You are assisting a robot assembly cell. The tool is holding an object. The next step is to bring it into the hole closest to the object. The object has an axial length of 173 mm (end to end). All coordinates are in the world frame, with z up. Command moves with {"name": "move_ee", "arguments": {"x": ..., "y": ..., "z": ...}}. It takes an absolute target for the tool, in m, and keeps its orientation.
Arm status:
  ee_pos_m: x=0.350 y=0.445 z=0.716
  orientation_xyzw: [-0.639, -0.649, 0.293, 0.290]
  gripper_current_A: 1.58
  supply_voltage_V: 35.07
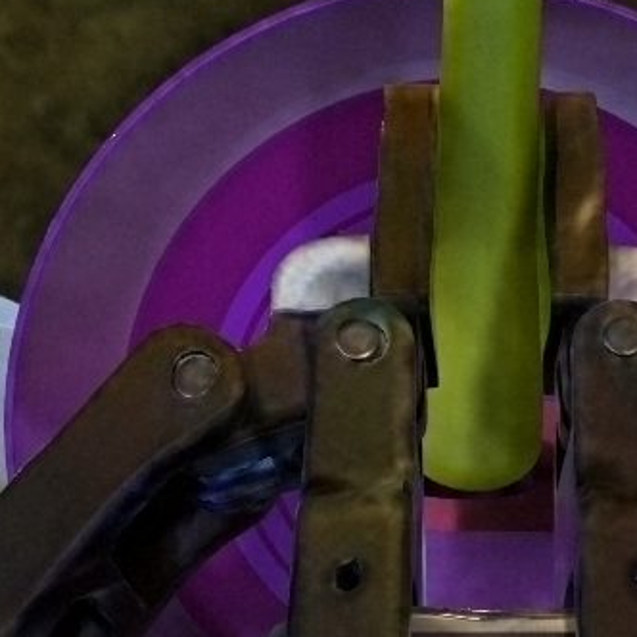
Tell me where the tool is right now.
x=0.350 y=0.445 z=0.716
